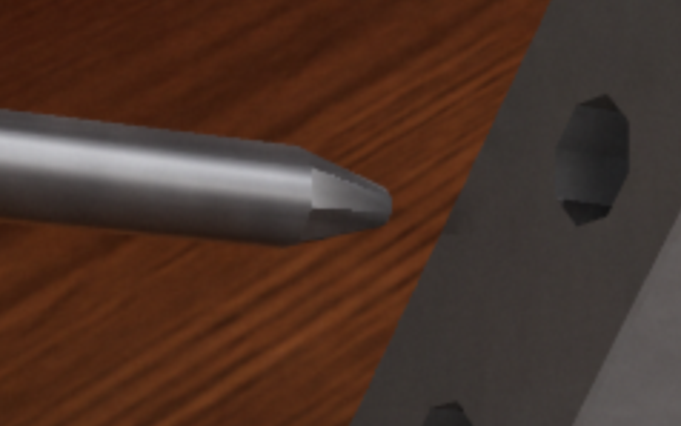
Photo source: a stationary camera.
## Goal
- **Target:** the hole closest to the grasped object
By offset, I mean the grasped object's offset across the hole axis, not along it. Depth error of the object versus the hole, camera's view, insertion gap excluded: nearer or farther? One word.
farther
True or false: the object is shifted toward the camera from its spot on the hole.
False
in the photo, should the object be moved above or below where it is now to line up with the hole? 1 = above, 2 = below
1
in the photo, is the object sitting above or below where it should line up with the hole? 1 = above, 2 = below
2
